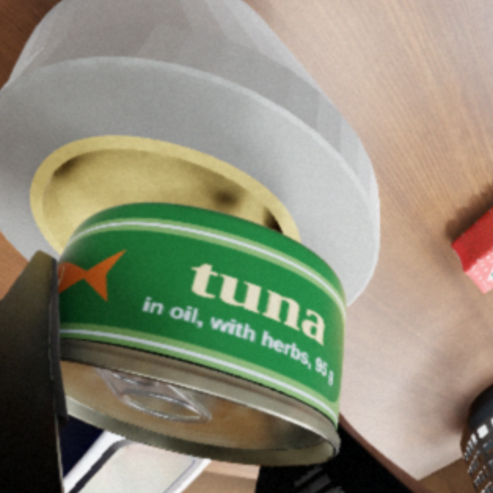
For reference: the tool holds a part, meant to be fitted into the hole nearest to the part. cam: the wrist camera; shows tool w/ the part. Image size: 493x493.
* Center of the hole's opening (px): (159, 243)
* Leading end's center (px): (203, 290)
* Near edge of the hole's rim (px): (179, 155)
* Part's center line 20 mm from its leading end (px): (184, 362)
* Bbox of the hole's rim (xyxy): [42, 149, 286, 309]
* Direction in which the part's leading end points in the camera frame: [0.19, -0.74, 0.64]
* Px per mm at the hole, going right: 3.3
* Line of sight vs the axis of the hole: 57°
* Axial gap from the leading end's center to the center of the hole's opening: 19.5 mm
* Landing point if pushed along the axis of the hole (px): (218, 230)
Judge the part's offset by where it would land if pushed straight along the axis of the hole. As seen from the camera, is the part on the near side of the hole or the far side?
near
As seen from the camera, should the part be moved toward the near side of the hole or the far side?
far
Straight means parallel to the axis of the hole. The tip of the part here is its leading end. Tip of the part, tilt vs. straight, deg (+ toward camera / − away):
2°
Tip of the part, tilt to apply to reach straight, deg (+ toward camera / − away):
-2°
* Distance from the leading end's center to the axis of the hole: 21.6 mm
